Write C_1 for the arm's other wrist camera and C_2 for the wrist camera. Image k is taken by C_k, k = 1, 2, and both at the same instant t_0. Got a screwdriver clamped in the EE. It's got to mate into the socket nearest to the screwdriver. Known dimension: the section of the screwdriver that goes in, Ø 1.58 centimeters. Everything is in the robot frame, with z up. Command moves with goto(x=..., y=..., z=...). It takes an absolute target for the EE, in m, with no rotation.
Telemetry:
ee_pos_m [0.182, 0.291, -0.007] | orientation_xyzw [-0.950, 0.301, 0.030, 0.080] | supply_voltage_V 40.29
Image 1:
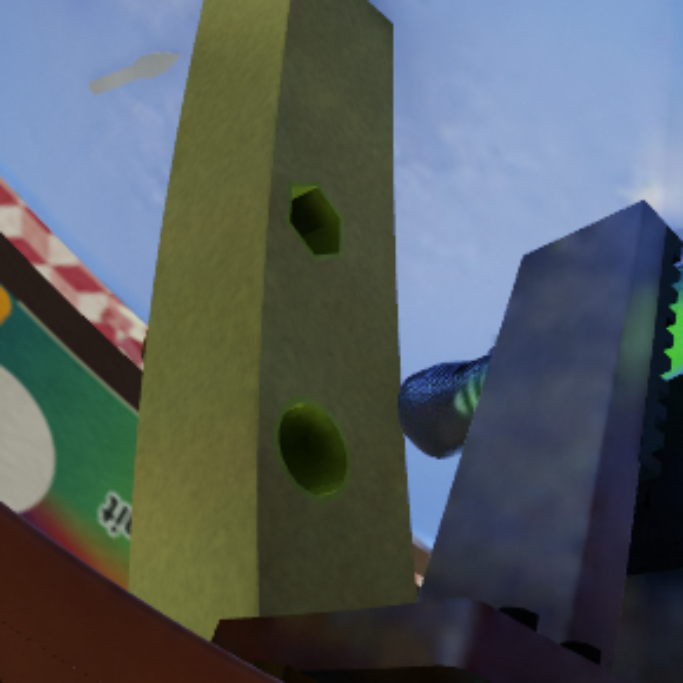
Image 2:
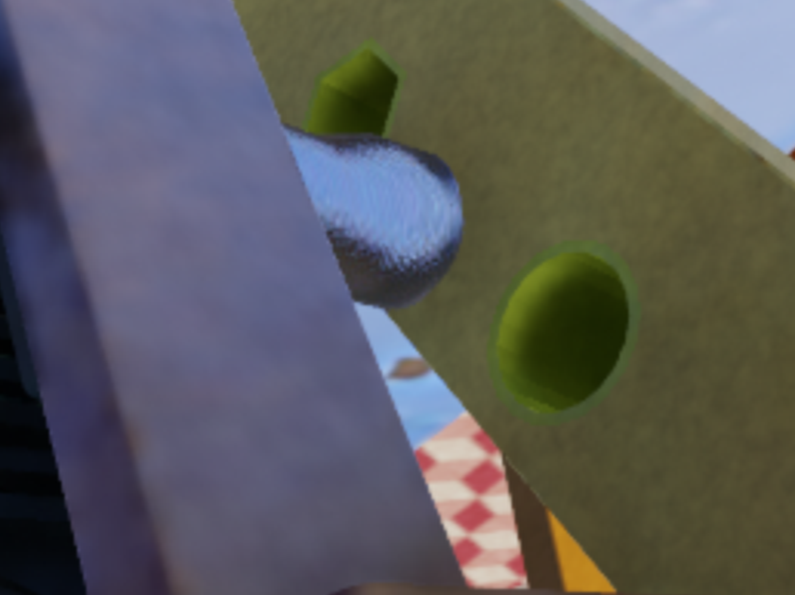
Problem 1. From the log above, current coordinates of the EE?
[0.182, 0.291, -0.007]
